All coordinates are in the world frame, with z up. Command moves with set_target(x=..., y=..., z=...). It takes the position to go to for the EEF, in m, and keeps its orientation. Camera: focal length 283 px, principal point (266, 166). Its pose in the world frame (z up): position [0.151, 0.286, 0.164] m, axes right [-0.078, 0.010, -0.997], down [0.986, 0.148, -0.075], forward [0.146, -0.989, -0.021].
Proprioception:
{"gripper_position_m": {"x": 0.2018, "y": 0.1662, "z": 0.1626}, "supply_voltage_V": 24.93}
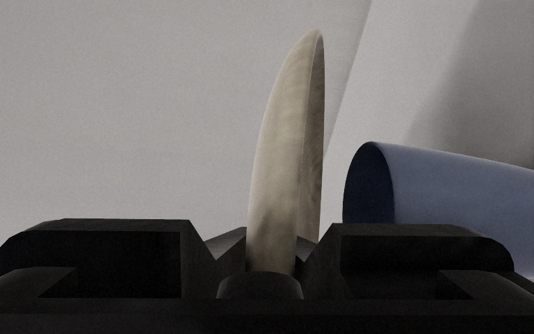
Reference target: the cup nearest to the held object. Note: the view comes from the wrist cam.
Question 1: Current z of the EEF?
0.1626 m
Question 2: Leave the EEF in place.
set_target(x=0.2018, y=0.1662, z=0.1626)
